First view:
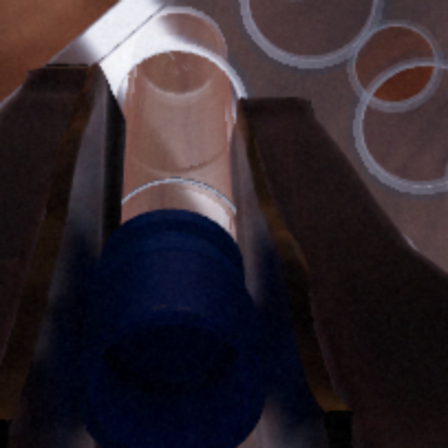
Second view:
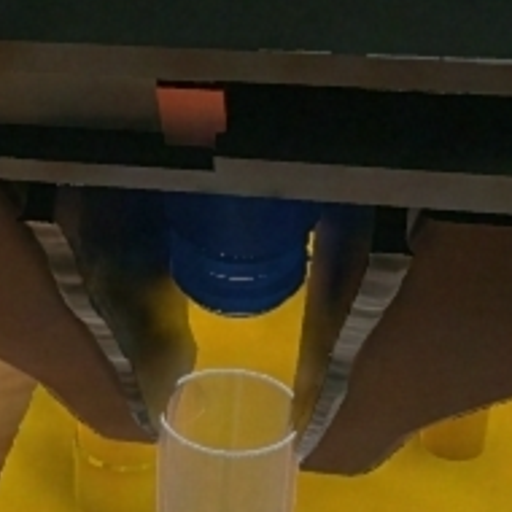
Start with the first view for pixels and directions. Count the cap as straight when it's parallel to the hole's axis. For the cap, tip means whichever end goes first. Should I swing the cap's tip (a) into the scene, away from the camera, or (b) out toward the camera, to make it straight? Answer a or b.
a
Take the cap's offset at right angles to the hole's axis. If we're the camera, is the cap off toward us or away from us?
toward us
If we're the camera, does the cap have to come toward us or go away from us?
away from us
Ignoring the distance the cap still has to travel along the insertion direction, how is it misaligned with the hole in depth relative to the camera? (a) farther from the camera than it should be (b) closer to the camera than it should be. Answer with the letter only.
b
